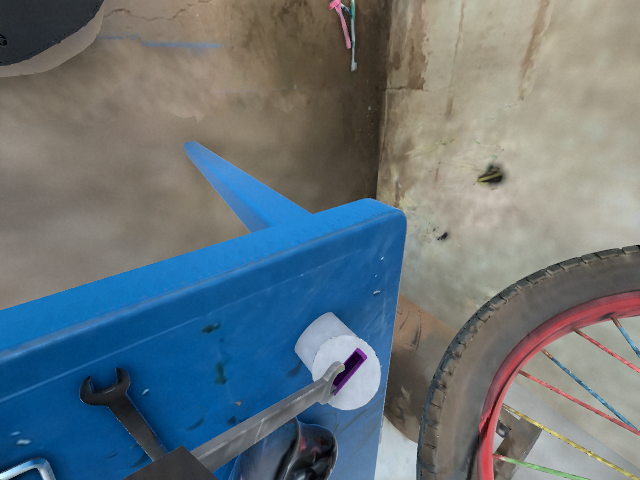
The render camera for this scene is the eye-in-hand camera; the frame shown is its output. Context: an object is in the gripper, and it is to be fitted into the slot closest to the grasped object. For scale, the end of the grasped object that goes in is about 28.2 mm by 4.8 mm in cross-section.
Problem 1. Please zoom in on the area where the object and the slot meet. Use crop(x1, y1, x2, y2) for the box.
crop(220, 240, 460, 480)
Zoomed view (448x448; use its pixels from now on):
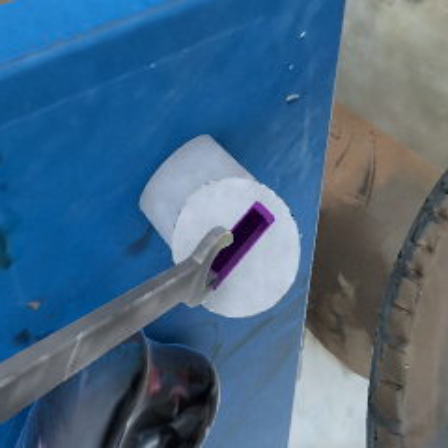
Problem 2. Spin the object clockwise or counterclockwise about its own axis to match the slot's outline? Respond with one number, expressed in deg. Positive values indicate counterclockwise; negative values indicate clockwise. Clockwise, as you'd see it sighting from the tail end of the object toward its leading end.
-18
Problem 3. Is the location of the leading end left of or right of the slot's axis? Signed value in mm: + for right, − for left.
-5.9
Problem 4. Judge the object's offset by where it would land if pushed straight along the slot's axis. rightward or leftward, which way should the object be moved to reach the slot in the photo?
rightward
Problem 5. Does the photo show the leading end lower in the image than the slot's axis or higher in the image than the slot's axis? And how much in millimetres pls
2.4 mm lower
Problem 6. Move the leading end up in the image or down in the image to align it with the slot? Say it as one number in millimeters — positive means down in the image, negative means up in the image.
-2.4
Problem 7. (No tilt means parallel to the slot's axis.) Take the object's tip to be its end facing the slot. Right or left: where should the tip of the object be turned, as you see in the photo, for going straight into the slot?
left
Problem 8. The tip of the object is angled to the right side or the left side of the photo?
It is angled to the right side.
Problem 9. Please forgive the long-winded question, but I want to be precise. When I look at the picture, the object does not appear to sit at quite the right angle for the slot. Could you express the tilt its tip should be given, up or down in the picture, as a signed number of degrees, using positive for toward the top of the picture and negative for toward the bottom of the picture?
-7°
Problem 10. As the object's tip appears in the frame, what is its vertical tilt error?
Tip tilted up
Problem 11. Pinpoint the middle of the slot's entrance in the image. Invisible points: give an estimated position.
[235, 244]
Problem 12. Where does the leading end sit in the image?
[221, 257]
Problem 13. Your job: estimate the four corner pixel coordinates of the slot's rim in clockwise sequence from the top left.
[254, 206], [270, 222], [216, 285], [200, 267]
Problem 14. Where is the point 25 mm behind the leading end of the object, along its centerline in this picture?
[190, 276]
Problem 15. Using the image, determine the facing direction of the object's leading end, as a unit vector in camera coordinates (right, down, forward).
[0.47, 0.15, 0.87]
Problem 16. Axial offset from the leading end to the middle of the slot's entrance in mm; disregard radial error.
Hard to tell from nearly end-on: roughly 5 to 31 mm. A look from the side would settle it.
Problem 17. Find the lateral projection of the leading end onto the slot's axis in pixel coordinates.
[236, 250]
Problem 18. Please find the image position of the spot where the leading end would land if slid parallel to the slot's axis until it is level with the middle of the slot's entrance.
[221, 251]
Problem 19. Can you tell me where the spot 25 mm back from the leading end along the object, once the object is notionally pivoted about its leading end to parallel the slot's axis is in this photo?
[220, 266]
